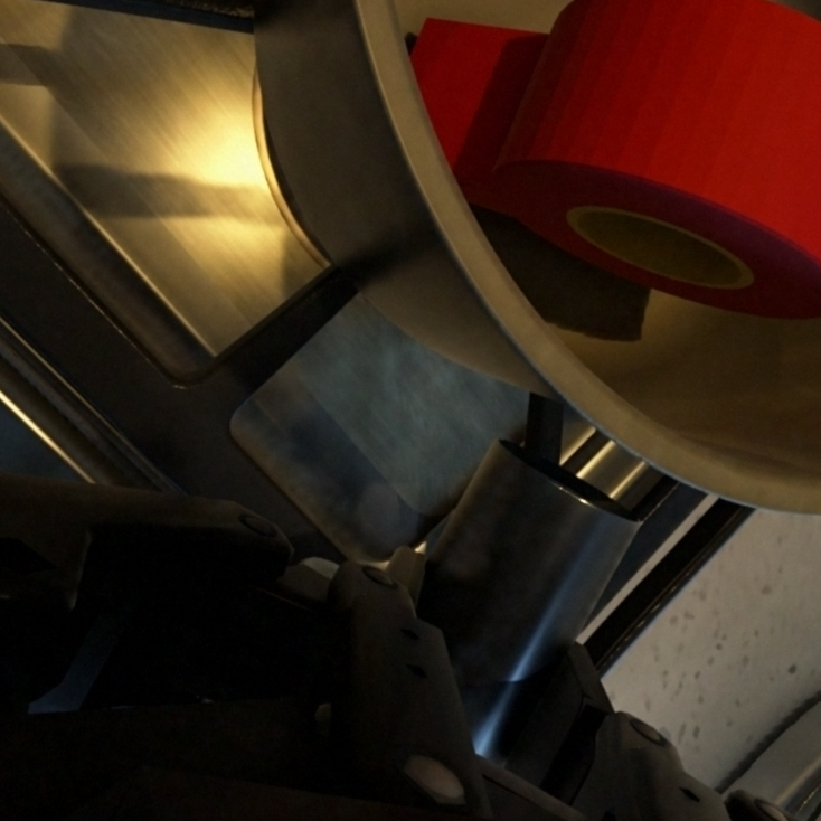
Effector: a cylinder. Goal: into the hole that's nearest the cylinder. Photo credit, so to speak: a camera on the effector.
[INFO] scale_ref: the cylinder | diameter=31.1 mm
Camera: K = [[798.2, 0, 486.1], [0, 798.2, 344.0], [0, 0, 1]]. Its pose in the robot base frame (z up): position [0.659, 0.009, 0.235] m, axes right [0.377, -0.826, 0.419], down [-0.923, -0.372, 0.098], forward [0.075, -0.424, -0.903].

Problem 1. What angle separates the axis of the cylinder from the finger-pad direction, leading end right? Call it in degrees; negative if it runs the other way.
0
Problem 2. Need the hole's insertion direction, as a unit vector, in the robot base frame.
[1.00, 0.00, 0.00]
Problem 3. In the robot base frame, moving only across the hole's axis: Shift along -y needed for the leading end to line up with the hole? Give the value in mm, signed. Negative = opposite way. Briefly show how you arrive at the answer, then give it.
Move right ≈ -0.2 mm, along [0.00, -0.83, 0.56]
Move to the far side ≈ 7.9 mm, along [0.00, -0.56, -0.83]
y: -0.2 × -0.83 + 7.9 × -0.56 = -4.3 mm
Answer: 4.3
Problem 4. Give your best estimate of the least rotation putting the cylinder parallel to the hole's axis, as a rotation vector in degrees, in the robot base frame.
[0, 7, 4]
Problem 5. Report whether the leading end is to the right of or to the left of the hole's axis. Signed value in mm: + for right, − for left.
0.2
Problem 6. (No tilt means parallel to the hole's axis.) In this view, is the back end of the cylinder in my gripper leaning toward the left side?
Yes
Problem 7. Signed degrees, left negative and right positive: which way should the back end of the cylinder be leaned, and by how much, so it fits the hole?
+8°
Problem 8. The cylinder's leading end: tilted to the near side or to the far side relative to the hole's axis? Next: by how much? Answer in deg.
4° to the near side
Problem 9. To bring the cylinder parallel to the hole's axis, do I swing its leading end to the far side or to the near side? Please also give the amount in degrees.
4° to the far side
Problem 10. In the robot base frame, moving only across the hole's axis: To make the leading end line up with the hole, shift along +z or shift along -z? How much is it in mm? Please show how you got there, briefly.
Move right ≈ -0.2 mm, along [0.00, -0.83, 0.56]
Move to the far side ≈ 7.9 mm, along [0.00, -0.56, -0.83]
z: -0.2 × 0.56 + 7.9 × -0.83 = -6.7 mm
Answer: 6.7 mm -z
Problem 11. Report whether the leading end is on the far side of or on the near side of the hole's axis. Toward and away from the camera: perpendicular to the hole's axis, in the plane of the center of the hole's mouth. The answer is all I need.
Near side
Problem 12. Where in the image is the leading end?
(567, 479)
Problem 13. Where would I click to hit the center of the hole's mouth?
(657, 249)
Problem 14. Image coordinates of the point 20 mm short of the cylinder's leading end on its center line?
(515, 571)
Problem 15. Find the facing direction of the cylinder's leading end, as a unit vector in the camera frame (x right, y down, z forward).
[0.49, -0.87, -0.01]
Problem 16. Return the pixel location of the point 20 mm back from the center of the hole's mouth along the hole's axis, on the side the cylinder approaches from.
(621, 341)
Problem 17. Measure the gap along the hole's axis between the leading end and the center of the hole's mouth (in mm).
49.1
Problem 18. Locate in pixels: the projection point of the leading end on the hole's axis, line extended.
(567, 477)
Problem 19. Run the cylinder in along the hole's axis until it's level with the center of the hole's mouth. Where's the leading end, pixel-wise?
(661, 239)
